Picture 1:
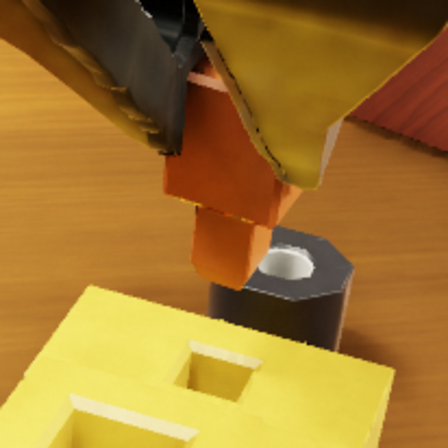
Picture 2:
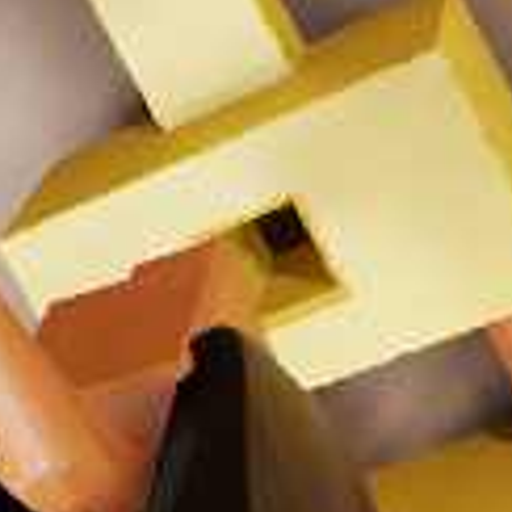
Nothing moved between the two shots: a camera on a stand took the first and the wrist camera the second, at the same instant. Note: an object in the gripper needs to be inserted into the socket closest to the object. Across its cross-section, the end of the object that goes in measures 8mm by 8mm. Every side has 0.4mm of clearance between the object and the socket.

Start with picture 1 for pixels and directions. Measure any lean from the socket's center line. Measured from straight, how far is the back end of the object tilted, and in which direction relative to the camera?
3°, toward the camera

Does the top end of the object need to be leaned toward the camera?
No

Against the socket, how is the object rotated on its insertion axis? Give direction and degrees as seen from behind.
Clockwise 5°

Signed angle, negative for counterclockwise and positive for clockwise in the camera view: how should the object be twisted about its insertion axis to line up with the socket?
-5°

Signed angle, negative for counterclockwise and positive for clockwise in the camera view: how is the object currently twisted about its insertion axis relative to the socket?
5°

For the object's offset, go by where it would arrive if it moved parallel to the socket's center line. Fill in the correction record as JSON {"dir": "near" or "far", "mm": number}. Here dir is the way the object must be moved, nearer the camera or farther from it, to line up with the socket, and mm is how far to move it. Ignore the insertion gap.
{"dir": "near", "mm": 6}
